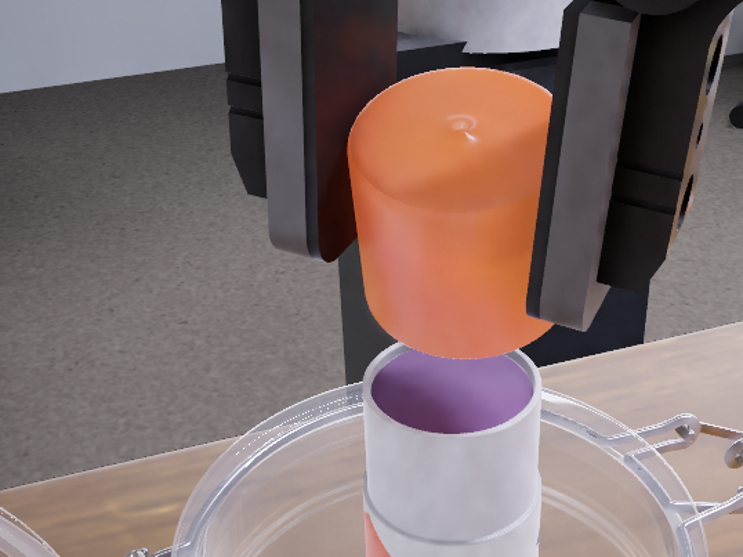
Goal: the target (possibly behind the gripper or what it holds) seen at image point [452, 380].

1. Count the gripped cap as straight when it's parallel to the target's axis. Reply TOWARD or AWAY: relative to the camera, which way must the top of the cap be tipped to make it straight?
AWAY
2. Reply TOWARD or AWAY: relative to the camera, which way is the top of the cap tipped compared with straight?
TOWARD
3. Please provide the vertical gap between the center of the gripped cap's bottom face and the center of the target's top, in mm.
16.6
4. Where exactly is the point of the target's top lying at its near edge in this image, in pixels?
(451,438)
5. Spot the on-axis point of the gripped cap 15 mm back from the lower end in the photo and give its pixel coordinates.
(464,195)
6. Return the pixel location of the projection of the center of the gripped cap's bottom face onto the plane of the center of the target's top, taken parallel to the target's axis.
(467,381)
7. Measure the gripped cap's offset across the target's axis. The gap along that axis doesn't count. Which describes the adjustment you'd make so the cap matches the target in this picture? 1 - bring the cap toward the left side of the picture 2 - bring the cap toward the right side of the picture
1
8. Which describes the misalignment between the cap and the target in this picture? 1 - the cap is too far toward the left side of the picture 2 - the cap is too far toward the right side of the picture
2
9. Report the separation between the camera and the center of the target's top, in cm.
16.1 cm
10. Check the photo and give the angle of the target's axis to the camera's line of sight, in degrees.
53.5
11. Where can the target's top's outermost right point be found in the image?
(542,381)
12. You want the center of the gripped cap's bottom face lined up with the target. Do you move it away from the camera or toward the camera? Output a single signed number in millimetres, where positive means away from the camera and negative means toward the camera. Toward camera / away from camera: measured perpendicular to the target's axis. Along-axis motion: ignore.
0.2
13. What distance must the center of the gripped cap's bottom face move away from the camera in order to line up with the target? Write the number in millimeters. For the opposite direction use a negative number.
0.2
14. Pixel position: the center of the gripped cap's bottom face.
(467,279)
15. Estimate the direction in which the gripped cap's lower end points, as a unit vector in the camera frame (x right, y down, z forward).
[0.05, 0.66, 0.75]
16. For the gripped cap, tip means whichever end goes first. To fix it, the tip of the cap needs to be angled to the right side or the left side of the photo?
It needs to be angled to the left side.
